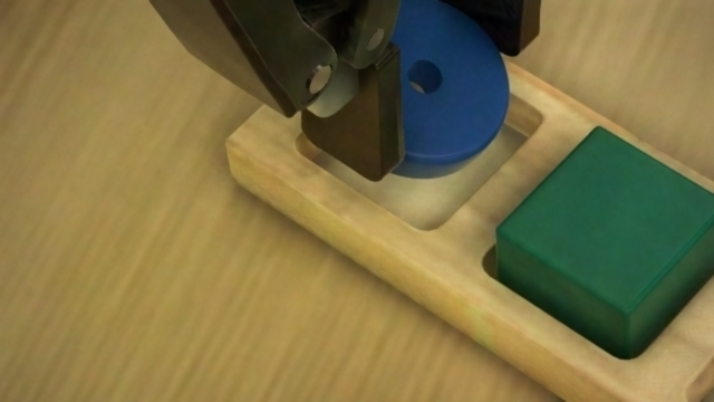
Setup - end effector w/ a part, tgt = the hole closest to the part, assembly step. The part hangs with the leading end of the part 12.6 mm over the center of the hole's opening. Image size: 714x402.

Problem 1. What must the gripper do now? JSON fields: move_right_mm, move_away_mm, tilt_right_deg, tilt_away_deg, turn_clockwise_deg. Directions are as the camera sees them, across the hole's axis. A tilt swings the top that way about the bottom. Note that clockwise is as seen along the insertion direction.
{"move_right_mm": 1.3, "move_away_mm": 1.0, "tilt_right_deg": -21, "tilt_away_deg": 15, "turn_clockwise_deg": 0}
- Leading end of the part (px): (409, 97)
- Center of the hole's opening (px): (418, 130)
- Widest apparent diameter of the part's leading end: 182 px
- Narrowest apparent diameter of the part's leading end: 155 px
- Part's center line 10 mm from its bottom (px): (424, 76)
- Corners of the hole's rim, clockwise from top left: (286, 145), (407, 31), (549, 116), (429, 237)
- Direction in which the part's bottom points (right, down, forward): [-0.30, 0.38, 0.88]
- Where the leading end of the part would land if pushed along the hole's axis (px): (412, 135)
